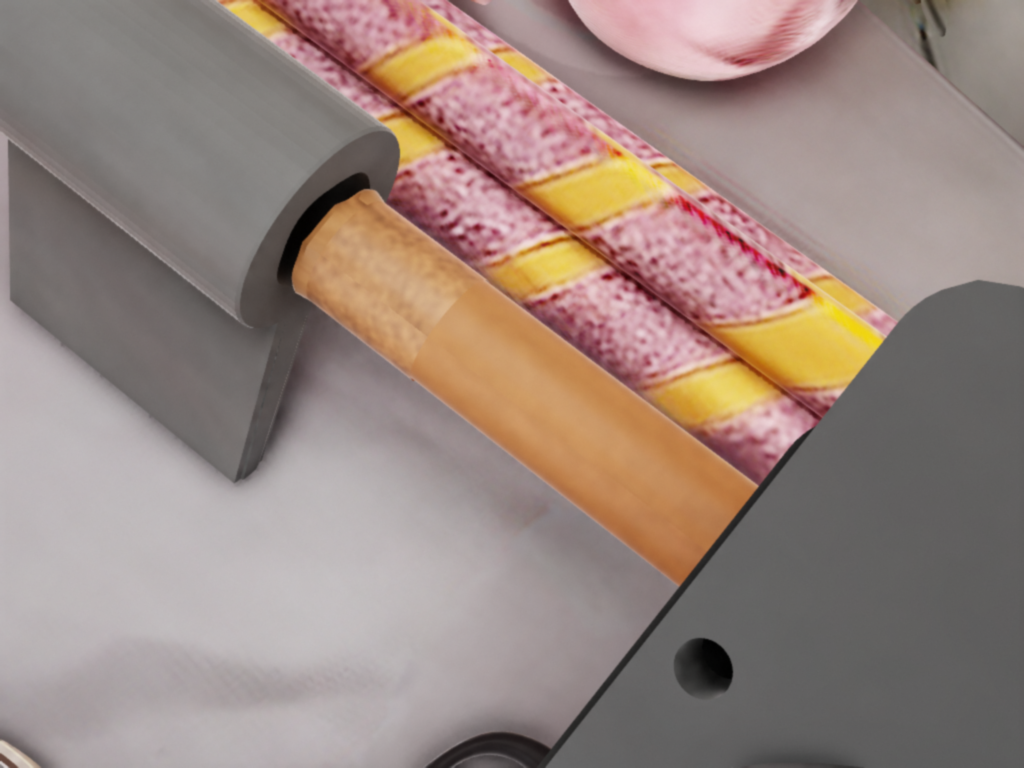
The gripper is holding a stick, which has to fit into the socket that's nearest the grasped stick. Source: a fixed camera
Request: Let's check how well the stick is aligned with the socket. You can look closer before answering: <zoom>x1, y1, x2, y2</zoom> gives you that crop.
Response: <zoom>180, 0, 700, 520</zoom>
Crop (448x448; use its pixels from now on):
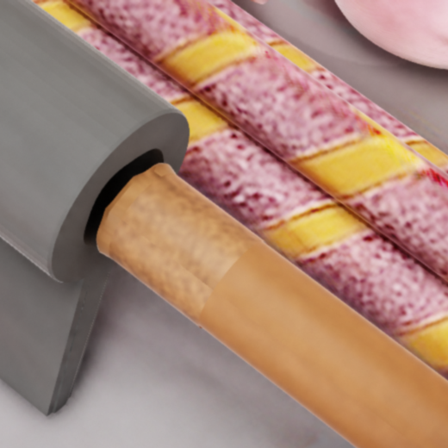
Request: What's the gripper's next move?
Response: Shift the stick 2.3 mm to the near side. Then push it straight in.
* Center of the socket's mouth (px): (123, 199)
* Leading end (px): (129, 205)
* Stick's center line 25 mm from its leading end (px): (243, 292)
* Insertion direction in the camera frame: [-0.78, -0.60, 0.15]
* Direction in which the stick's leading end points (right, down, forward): [-0.78, -0.60, 0.17]
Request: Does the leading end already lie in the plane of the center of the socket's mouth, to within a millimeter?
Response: Yes
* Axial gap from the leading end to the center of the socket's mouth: 0.6 mm
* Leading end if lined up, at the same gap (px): (126, 202)
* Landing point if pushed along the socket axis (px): (126, 203)
